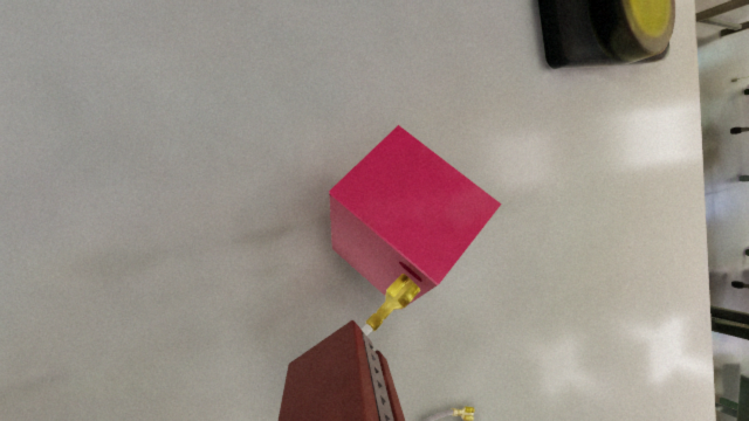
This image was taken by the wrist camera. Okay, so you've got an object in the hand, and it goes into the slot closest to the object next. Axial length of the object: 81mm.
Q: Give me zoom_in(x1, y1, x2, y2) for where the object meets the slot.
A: zoom_in(350, 220, 470, 340)
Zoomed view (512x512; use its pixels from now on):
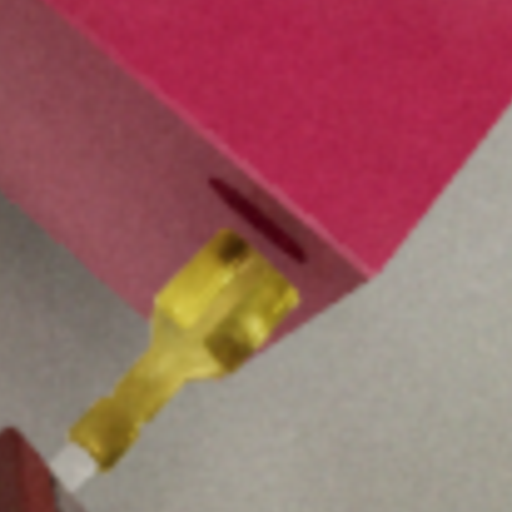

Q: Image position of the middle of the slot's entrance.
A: (257, 219)

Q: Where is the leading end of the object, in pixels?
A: (265, 257)

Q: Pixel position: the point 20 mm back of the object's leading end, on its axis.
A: (75, 483)

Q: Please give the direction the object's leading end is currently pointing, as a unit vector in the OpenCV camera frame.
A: [0.64, -0.60, 0.48]

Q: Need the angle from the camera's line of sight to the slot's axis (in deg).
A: 73.4°

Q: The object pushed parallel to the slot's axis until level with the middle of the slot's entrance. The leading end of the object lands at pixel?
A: (280, 239)

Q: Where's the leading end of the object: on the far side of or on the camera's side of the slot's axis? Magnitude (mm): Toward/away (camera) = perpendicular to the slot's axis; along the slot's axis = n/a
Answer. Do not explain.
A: 0 mm

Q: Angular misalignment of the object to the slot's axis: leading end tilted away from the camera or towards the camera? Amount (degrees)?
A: Away, 9.3°

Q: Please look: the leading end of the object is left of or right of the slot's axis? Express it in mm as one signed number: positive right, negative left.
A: 2

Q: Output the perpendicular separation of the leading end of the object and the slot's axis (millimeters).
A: 2 mm
